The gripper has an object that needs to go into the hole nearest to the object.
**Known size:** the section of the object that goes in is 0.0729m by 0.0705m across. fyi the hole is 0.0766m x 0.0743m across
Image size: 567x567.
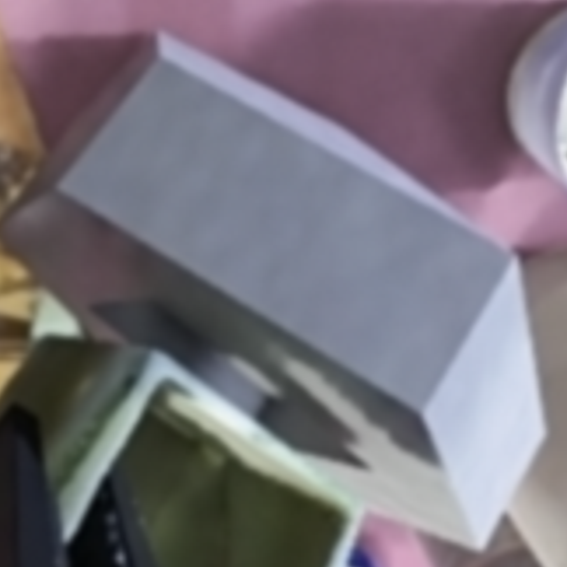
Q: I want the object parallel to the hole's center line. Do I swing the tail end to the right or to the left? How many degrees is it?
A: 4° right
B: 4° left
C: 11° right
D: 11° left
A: B
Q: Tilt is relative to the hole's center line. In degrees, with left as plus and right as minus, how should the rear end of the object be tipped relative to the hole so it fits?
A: +4°
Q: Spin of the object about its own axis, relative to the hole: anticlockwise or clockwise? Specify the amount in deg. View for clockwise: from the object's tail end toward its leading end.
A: 6° clockwise
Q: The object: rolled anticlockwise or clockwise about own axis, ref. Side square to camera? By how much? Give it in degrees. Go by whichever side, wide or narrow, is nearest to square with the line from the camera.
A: 31° clockwise
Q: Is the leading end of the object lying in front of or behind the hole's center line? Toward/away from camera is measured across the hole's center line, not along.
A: In front
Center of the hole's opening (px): (215, 381)
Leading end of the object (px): (194, 410)
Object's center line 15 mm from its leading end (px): (164, 462)
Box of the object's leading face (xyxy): [40, 326, 376, 508]
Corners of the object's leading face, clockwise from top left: (40, 326), (157, 344), (376, 508), (218, 451)
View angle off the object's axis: 81°
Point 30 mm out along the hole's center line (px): (157, 467)
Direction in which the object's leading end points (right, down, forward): [0.51, -0.83, 0.22]
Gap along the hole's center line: 15.3 mm
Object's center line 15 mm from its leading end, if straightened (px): (160, 460)
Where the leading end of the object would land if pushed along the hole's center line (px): (228, 360)
